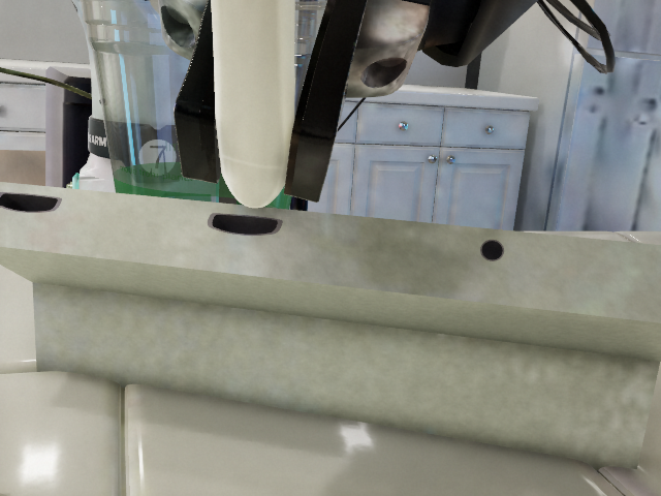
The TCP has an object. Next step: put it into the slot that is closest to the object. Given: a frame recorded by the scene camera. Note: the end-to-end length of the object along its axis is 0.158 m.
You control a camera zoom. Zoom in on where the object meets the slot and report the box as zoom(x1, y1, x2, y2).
zoom(80, 100, 390, 410)
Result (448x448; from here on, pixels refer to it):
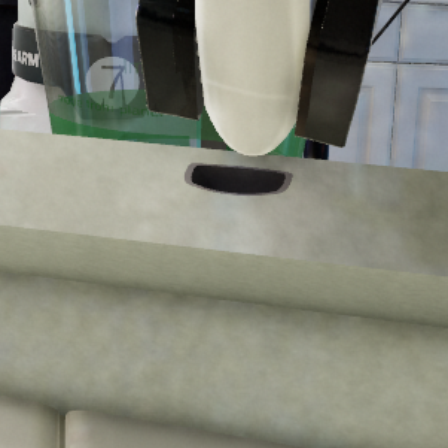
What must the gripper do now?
Tilt the object's back end 14° to the left, pivoting on its leading end. Move the object 4.1 mm to the left and 1.1 mm toward the bottom of the picture. Then slide it straight in.
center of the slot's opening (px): (237, 180)
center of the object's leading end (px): (250, 151)
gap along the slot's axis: 8.1 mm
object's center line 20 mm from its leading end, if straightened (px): (211, 87)
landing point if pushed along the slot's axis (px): (263, 172)
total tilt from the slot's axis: 14°
